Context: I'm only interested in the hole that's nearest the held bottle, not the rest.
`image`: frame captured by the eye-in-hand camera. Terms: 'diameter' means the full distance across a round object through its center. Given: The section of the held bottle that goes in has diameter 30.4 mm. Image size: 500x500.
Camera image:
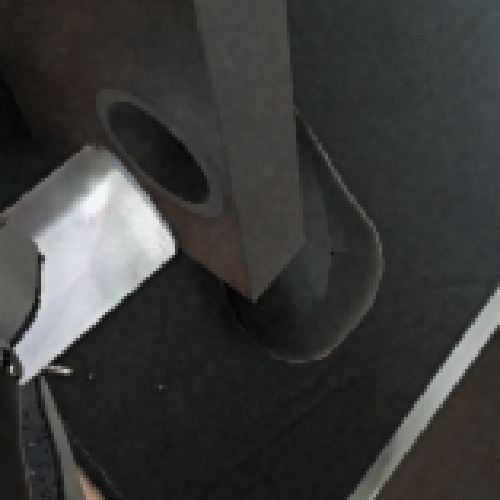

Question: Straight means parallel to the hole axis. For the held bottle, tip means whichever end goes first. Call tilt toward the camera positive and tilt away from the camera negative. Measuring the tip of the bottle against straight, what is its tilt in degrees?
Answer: +8°
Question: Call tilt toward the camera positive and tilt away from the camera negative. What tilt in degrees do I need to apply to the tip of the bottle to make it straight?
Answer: -8°
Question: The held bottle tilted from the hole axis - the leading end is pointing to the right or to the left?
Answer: right
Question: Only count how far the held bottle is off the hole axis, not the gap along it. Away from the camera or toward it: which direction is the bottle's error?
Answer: Toward the camera.
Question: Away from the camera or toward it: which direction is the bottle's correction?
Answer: Away from the camera.
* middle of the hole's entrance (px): (156, 152)
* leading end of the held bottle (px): (136, 191)
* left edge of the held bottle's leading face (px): (96, 142)
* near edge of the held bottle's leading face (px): (144, 183)
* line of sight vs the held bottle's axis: 81 degrees
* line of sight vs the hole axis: 70 degrees
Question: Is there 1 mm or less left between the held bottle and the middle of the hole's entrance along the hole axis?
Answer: no
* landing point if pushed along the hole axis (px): (169, 157)
